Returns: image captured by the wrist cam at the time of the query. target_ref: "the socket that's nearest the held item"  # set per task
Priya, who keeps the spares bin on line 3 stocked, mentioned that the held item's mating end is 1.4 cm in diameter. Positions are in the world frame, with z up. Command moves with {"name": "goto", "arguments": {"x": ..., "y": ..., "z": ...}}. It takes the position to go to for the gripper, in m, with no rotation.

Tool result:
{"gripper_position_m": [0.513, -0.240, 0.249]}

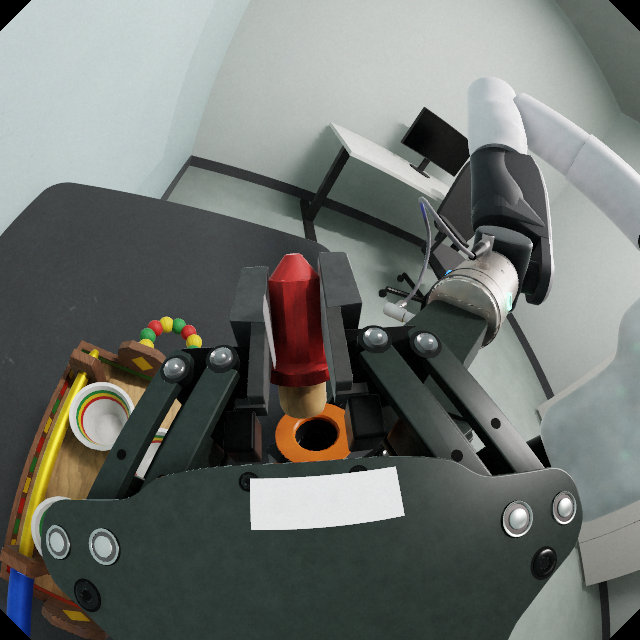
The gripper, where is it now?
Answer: [0.513, -0.240, 0.249]
